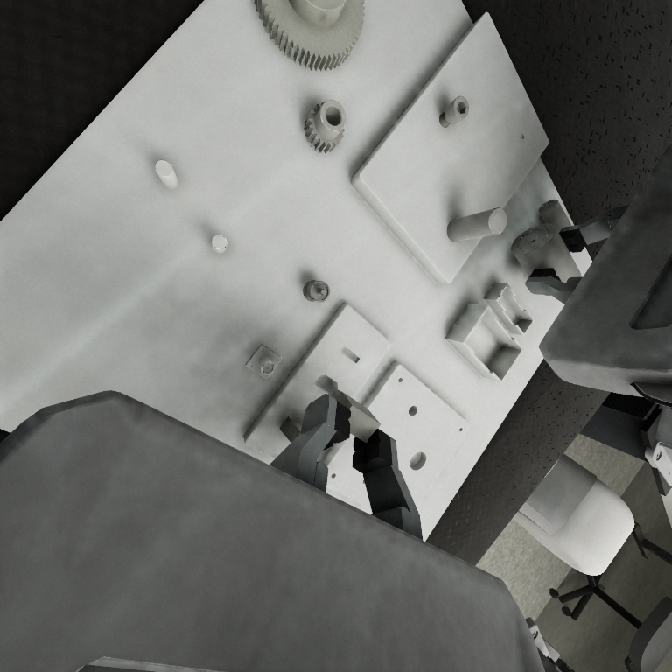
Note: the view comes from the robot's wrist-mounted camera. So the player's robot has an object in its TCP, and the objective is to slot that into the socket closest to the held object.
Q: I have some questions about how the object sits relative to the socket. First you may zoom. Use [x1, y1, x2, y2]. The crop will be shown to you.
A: [270, 330, 390, 450]
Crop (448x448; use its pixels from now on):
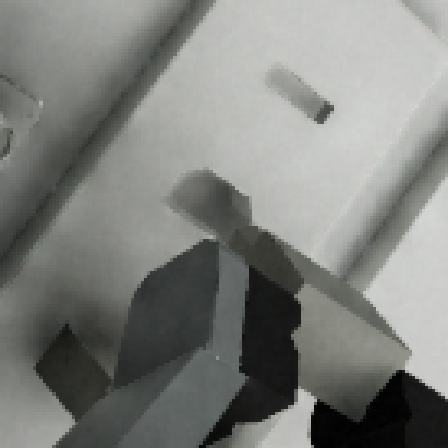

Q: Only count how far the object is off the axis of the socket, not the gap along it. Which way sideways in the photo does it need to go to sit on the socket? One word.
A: right

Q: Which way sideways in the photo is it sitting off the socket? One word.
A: left

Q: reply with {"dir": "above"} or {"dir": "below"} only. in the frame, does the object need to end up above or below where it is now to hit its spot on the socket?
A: {"dir": "below"}

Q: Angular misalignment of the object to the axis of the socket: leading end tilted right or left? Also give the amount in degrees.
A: right, 4°

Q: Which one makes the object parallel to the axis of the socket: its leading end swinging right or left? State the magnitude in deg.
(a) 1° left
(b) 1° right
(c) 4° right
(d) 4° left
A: d

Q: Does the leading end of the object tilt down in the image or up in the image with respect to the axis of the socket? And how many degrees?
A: up, 4°
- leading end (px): x=268, y=263
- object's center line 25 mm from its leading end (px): x=329, y=349
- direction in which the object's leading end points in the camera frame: [-0.31, -0.25, 0.92]
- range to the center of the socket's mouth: 20.2 cm
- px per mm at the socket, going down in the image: 5.0
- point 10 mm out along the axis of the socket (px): x=232, y=223
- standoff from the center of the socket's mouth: 37 mm
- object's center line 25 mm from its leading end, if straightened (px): x=342, y=335
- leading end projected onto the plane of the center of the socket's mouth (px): x=191, y=188
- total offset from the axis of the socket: 6 mm
